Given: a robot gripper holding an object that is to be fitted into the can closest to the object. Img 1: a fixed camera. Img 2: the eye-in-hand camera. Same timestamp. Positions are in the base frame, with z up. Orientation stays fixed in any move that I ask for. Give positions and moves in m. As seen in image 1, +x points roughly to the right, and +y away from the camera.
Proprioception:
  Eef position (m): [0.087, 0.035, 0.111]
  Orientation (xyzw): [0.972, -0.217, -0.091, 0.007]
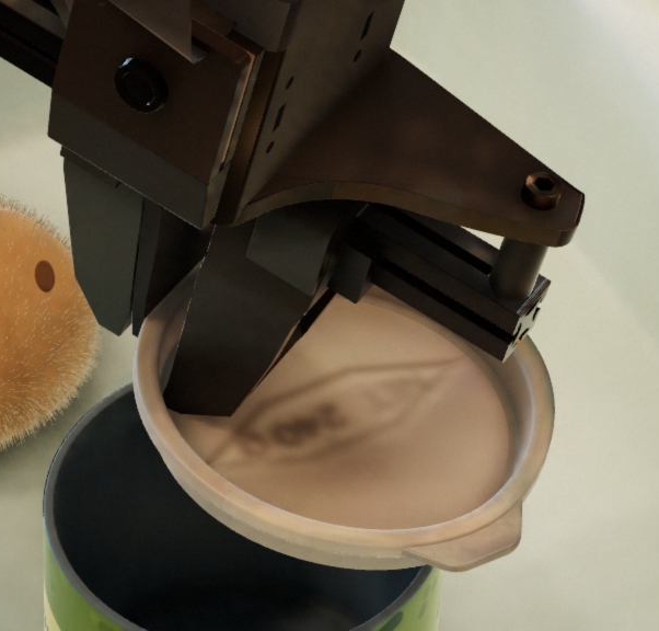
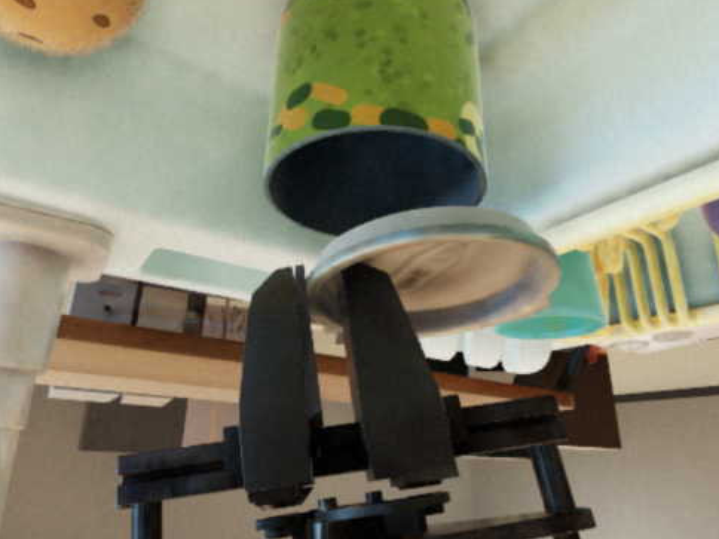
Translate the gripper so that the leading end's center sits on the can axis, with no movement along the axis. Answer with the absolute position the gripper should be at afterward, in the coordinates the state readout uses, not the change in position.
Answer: [0.073, 0.038, 0.111]
